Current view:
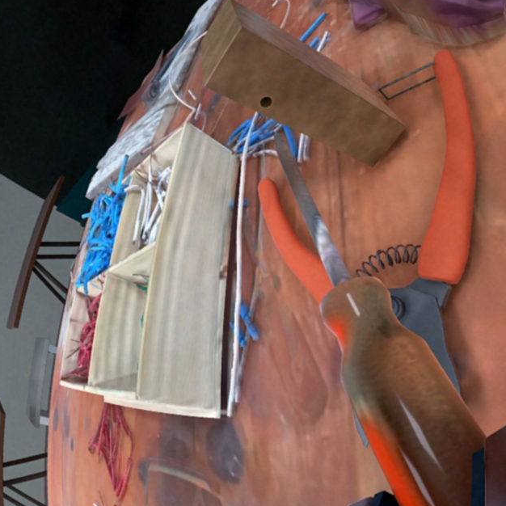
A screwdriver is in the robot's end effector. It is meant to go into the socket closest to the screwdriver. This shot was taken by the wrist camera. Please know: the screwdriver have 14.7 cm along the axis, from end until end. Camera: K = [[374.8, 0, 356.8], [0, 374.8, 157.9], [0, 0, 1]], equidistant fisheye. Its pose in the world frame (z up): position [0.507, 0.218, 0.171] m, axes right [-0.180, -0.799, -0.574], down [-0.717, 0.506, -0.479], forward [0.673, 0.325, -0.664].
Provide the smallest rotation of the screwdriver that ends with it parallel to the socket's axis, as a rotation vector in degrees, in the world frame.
[0, 0, -1]
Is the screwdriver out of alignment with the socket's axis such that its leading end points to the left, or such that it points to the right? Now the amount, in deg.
Left, 1°
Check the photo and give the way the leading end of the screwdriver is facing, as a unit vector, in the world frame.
[0.96, 0.27, -0.01]
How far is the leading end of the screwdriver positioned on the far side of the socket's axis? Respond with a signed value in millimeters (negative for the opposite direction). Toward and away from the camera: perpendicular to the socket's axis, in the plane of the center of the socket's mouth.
-5.1
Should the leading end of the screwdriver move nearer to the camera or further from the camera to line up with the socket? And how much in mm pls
Further, 5.1 mm
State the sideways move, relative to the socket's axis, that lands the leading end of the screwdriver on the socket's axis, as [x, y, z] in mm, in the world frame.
[-0.4, 1.4, -5.0]
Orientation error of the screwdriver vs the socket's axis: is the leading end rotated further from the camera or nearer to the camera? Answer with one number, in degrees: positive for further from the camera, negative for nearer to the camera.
+1
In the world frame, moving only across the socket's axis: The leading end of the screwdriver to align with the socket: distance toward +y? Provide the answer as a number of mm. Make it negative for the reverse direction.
+1.4
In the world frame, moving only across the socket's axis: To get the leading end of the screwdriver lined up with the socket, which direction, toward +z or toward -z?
-z
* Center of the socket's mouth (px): (266, 102)
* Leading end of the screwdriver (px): (276, 135)
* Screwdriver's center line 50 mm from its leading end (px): (324, 240)
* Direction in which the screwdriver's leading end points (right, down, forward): [-0.39, -0.55, 0.74]
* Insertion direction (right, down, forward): [-0.38, -0.56, 0.73]
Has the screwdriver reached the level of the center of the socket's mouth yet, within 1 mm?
No
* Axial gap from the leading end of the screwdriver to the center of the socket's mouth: 34.2 mm
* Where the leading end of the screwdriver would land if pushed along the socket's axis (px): (260, 93)
